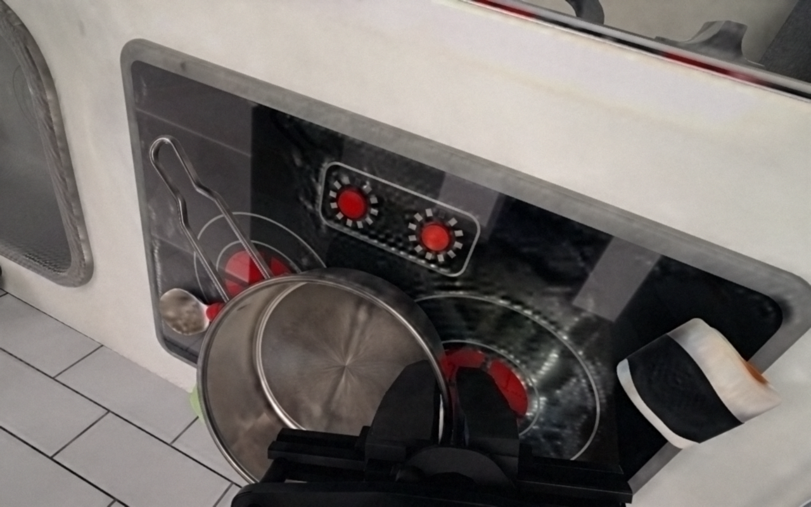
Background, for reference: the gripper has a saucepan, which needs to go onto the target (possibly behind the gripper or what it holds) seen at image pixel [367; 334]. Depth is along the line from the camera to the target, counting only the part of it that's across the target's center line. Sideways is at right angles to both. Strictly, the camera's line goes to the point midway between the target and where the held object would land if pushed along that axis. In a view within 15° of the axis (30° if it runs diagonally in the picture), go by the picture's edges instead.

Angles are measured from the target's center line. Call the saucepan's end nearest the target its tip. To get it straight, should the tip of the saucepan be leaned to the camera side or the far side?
Lean it 18° to the camera side.

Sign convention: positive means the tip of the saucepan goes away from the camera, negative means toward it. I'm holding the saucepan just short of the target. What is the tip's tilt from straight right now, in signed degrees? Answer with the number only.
18

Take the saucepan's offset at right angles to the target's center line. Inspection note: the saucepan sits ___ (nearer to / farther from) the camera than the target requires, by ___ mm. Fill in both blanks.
Nearer to, 3 mm

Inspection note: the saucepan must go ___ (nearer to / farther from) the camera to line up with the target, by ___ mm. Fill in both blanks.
Farther from, 3 mm

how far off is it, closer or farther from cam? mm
closer, 3 mm
